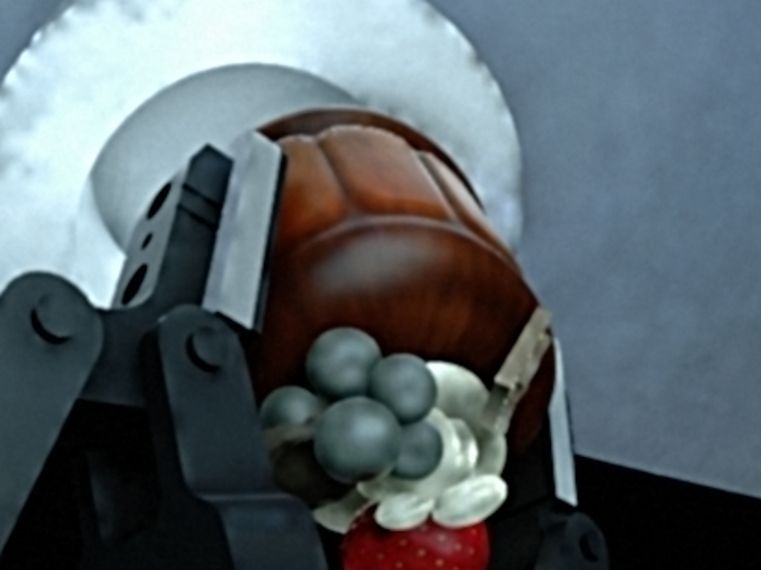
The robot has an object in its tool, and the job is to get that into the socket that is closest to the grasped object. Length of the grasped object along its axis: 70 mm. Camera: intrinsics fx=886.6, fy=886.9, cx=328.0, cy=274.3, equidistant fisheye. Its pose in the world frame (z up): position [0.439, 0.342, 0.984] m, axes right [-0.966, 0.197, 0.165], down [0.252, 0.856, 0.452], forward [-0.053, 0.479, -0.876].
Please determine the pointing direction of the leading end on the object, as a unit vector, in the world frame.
[0.06, 0.03, -1.00]

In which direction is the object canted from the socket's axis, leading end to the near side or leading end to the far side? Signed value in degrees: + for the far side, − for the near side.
+2

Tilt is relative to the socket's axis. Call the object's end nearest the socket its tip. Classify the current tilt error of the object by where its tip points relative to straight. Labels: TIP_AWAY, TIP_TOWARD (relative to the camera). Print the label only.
TIP_AWAY

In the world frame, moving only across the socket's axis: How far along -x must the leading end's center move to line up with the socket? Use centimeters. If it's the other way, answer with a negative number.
-1.2

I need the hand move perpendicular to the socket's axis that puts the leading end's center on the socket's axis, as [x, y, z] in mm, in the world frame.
[12.4, -9.2, 0.0]

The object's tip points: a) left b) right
a

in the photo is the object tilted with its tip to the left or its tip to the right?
left

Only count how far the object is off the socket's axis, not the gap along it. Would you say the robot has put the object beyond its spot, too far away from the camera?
Yes

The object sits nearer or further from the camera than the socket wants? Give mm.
Further, 10 mm.

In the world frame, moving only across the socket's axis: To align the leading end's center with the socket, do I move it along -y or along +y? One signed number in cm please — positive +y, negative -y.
-0.9

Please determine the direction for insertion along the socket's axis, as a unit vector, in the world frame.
[0.00, 0.00, -1.00]

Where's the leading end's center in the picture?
[328, 271]

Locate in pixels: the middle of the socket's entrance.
[251, 239]

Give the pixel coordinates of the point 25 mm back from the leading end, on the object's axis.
[362, 334]

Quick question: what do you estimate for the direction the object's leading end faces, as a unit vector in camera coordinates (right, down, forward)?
[-0.22, -0.41, 0.89]

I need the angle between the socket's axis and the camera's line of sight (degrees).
25

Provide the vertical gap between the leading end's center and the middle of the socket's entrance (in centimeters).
0.3

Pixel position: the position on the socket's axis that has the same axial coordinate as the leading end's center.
[252, 245]

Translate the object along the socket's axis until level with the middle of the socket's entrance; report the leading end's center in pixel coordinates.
[326, 265]

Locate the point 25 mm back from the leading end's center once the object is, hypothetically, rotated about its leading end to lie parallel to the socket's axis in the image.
[353, 340]
